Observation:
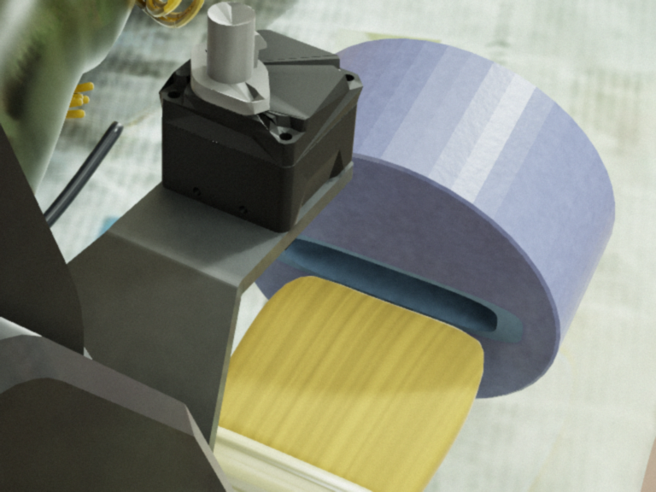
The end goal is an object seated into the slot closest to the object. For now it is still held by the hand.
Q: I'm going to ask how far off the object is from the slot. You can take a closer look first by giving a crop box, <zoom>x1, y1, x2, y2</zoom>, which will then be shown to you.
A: <zoom>270, 112, 650, 492</zoom>
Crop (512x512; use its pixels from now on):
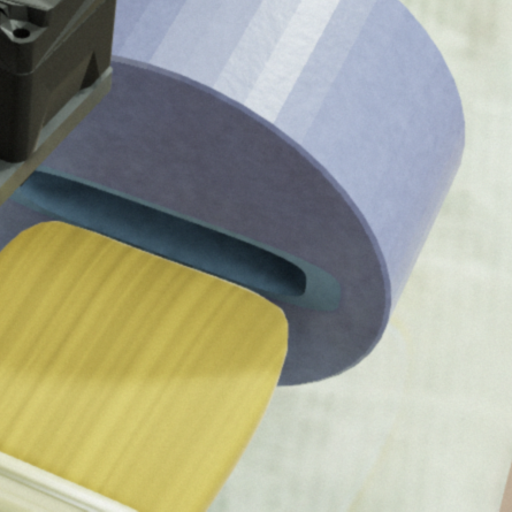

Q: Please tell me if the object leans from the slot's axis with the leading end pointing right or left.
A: Right

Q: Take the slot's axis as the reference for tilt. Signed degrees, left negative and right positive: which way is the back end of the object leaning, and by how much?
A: -3°

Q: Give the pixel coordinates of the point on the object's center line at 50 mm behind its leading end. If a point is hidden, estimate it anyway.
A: [53, 445]

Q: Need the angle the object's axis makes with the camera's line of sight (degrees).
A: 50 deg

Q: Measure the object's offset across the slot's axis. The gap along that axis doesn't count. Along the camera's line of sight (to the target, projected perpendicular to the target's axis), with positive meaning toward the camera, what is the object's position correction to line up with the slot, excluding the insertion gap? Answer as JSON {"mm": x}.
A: {"mm": 3}

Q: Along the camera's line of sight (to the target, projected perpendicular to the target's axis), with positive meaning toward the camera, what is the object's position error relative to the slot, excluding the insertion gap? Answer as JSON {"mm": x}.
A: {"mm": -3}

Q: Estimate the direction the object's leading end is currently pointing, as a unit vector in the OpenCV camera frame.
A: [0.44, -0.62, 0.65]

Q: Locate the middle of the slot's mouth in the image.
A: [159, 232]

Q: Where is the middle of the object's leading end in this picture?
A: [170, 262]

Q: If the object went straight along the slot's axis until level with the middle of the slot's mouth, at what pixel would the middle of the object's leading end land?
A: [177, 250]

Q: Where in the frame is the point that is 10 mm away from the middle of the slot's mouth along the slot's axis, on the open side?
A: [137, 270]

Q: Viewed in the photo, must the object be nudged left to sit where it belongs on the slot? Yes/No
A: Yes

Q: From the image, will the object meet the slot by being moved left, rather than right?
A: Yes

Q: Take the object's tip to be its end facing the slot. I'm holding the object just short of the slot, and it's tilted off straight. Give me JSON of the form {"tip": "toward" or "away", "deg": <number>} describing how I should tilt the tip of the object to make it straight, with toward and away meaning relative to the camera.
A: {"tip": "toward", "deg": 7}

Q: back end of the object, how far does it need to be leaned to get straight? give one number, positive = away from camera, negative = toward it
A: +7°

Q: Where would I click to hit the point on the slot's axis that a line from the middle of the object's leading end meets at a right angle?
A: [152, 244]

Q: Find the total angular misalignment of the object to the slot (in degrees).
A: 7 deg

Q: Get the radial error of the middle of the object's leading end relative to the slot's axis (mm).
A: 5 mm
